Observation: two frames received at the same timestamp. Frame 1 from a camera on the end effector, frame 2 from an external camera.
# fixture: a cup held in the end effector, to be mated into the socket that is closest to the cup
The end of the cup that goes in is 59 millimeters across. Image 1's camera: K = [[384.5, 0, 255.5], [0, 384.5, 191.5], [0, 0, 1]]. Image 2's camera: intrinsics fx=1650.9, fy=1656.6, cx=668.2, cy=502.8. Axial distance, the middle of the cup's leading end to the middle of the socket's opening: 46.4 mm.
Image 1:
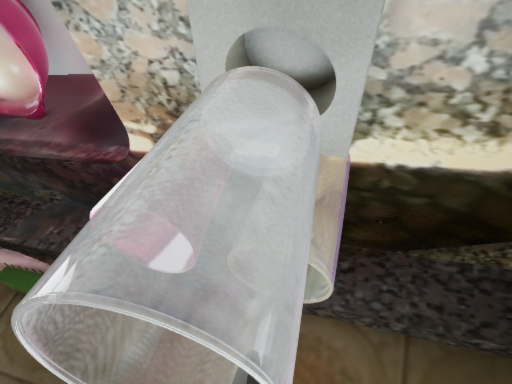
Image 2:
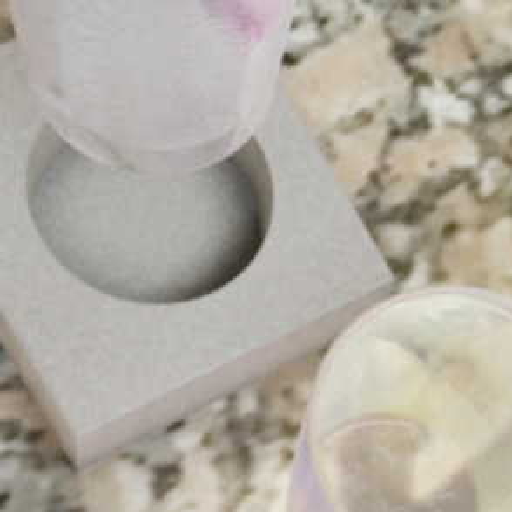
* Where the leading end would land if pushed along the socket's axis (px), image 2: [145, 147]
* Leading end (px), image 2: [151, 74]
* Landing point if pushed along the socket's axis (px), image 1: [286, 64]
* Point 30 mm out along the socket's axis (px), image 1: [262, 116]
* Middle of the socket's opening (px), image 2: [152, 189]
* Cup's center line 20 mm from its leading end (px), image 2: [152, 23]
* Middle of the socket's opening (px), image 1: [278, 81]
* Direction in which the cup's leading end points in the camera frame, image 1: [0.24, -0.66, 0.71]
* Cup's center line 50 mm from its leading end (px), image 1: [226, 200]
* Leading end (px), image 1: [260, 123]

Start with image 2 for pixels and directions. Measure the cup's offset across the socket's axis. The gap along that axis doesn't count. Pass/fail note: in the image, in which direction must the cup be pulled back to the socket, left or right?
Right

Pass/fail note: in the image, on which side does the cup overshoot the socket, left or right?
Left

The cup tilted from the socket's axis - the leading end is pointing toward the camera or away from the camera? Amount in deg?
Toward, 10 degrees

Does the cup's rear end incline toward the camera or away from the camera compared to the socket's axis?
Away

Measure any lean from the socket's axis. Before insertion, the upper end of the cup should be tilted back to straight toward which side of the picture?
Right

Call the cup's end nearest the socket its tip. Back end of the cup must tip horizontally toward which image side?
Right

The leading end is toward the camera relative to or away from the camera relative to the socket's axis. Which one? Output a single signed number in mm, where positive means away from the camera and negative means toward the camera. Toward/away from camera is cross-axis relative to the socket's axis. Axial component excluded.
+11.0

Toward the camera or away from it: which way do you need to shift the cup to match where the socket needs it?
Toward
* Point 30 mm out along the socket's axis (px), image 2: [156, 146]
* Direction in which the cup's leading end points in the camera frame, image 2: [-0.29, 0.33, 0.90]

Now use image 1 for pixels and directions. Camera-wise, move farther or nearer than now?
Farther

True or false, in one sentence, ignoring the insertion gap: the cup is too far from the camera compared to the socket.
False, it is not too far from the camera.
